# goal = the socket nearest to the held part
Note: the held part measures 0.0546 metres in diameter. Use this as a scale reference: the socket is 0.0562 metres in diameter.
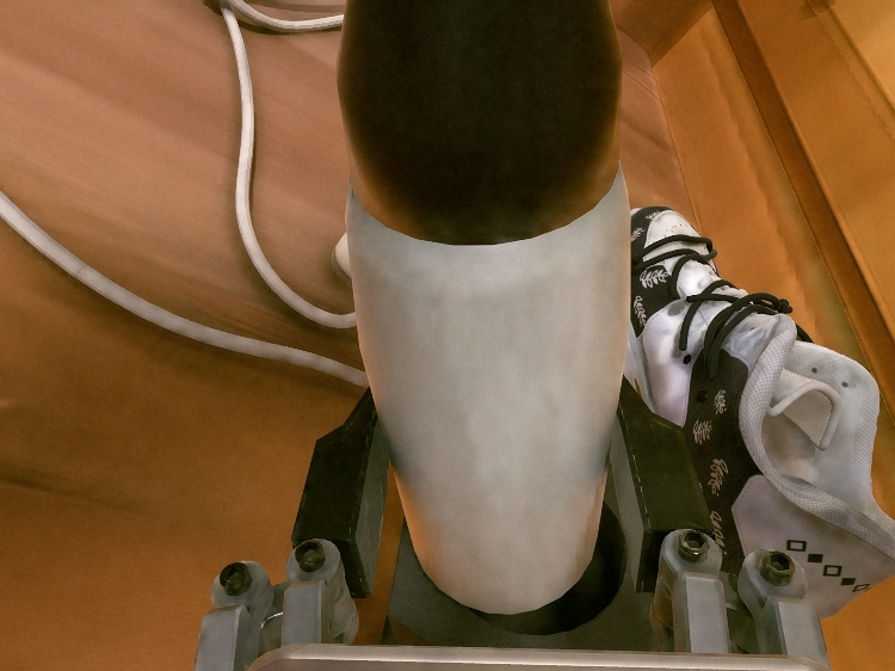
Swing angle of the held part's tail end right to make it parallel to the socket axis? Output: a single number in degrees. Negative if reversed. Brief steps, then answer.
Leading end at (503, 527)
50 mm back along its center line: (497, 431)
If it were straight, that would be at (496, 416)
The difference has a component of 1.2 px right
At about 4.0 px/mm, that's 1.2 / 4.0 = 0.3 mm
Its tail end leans asin(0.3 / 50) = 0° that way
Final answer: 0
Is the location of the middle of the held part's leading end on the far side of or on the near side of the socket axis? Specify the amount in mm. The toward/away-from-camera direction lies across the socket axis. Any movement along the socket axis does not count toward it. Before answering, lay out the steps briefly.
Leading end at (503, 527), socket at (532, 545)
Gap along the axis ≈ 8.5 mm
Pushed straight in, it lands at (504, 543)
Its miss has a component of 2.0 px to the far side
Scale that way ≈ 2.87 px/mm
Offset = 2.0 / 2.87 = 0.7 mm
Final answer: far side, 0.7 mm
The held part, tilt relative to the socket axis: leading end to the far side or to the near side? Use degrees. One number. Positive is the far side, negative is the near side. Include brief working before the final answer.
Leading end at (503, 527)
50 mm back along its center line: (497, 431)
If it were straight, that would be at (496, 416)
The difference has a component of 14.3 px to the near side
At about 3.03 px/mm, that's 14.3 / 3.03 = 4.7 mm
Its tail end leans asin(4.7 / 50) = 5° that way, so its leading end points to the far side
Final answer: 5
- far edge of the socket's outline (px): (528, 470)
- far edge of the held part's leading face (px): (501, 453)
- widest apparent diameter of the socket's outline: 187 px
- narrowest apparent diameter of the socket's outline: 164 px
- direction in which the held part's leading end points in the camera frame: [0.09, 0.67, 0.73]
